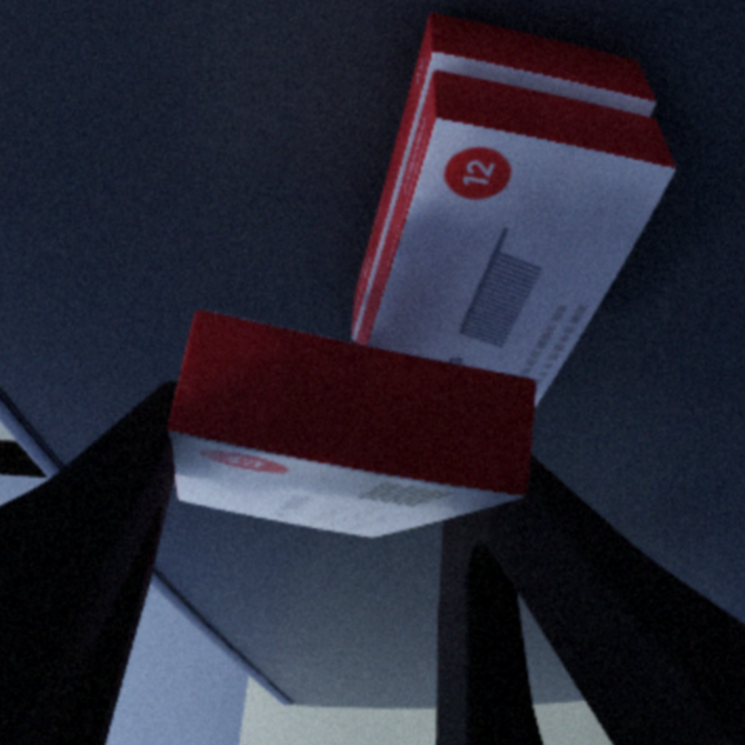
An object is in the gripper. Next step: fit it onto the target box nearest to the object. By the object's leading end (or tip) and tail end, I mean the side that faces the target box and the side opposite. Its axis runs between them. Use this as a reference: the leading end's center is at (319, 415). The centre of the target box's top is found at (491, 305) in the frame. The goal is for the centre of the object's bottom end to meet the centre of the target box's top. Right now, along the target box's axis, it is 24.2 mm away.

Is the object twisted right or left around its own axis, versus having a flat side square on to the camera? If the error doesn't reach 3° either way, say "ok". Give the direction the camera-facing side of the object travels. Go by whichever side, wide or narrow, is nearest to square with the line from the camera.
right
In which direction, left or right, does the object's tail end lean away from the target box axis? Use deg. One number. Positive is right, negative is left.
-6
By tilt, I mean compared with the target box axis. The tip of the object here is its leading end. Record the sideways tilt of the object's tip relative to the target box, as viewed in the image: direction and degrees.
Right, 6°
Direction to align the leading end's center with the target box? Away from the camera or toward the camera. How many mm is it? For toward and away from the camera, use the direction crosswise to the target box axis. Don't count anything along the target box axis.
away, 4 mm
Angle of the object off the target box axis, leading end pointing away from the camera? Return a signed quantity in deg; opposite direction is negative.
-18
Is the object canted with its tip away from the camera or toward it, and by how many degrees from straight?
Tip toward the camera, 18°
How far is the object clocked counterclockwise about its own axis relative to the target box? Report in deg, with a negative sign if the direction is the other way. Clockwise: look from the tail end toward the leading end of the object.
-4
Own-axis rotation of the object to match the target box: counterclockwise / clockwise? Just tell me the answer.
counterclockwise
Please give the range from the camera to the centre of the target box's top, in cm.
12.6 cm
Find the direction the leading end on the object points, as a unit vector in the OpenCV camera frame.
[0.16, -0.87, 0.46]
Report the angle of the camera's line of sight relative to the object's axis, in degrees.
76°
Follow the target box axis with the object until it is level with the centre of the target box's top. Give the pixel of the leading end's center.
(332, 288)
